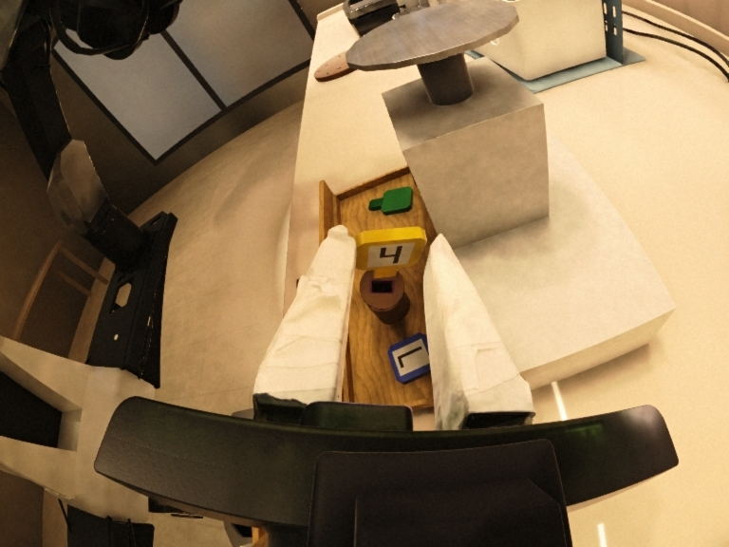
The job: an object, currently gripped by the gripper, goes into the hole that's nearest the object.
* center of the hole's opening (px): (381, 286)
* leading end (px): (383, 274)
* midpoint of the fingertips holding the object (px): (389, 239)
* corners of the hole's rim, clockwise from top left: (371, 280), (392, 281), (392, 292), (371, 292)
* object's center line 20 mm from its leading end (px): (387, 256)
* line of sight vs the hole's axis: 8°
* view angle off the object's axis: 22°
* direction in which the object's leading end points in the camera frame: [-0.03, 0.37, 0.93]
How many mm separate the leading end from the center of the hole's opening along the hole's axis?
Can't tell exactly from nearly end-on: roughly 18 to 37 mm. A look from the side would help.
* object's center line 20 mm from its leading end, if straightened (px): (384, 266)
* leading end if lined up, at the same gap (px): (382, 278)
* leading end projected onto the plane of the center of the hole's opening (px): (382, 282)
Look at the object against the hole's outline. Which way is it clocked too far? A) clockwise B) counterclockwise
B
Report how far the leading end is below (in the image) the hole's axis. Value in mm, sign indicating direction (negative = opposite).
-2.0
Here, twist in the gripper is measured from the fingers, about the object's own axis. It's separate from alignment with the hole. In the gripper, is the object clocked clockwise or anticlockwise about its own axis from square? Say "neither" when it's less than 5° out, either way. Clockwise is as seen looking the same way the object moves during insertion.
anticlockwise
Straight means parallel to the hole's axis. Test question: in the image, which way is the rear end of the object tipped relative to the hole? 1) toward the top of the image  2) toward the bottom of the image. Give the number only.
1
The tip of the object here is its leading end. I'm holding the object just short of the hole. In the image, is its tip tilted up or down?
Down
